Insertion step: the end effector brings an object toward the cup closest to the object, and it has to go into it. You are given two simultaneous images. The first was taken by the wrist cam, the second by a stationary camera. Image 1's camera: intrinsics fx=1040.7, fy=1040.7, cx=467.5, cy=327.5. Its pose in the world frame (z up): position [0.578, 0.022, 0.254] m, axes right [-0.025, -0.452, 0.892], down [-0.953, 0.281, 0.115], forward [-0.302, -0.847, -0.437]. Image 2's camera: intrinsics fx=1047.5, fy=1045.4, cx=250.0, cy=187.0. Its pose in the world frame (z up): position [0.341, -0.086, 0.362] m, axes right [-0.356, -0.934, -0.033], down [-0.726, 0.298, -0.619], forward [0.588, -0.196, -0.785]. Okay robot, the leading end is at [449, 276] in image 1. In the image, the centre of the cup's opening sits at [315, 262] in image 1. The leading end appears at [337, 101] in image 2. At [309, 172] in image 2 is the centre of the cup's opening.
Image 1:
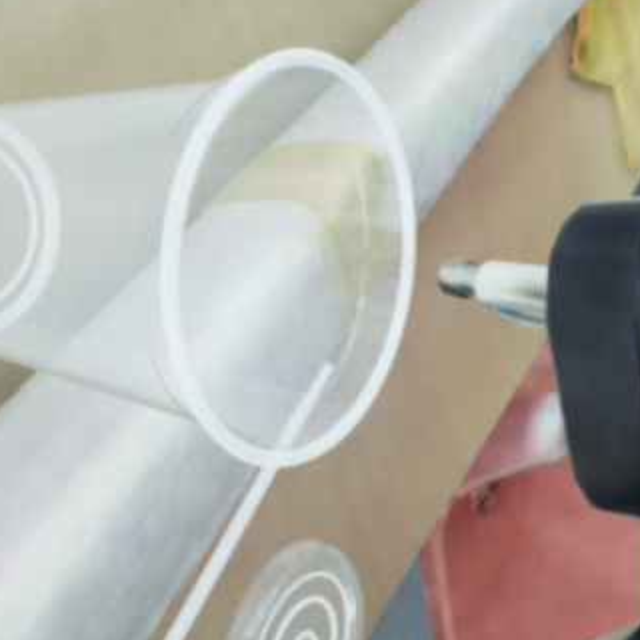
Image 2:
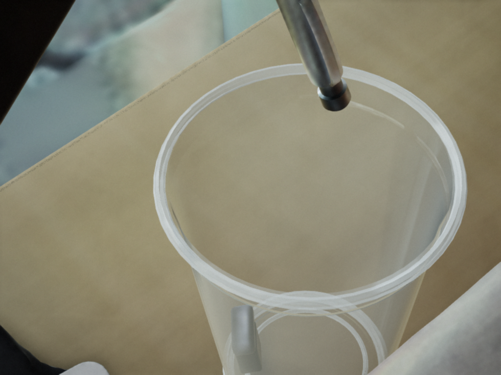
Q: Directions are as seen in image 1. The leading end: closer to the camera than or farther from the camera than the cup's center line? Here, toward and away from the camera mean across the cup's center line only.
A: Farther
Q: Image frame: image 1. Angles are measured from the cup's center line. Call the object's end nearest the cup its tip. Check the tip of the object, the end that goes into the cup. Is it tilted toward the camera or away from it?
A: Away from it
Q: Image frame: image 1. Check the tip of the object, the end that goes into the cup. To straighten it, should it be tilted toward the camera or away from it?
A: Toward the camera
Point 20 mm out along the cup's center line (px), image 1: [392, 271]
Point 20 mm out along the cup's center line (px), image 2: [310, 127]
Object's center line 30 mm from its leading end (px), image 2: [308, 28]
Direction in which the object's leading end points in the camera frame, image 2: [0.31, 0.55, 0.77]
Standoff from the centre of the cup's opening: 3.02 cm
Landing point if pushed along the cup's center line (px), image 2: [333, 170]
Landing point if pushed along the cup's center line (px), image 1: [333, 264]
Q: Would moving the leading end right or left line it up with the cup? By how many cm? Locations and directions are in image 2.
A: Left, 0.73 cm
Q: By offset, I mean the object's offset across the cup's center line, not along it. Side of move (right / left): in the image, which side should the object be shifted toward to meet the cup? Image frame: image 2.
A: Left
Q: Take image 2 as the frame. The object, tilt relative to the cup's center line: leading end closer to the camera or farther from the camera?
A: Farther
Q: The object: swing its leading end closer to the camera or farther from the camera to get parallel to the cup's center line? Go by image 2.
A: Closer
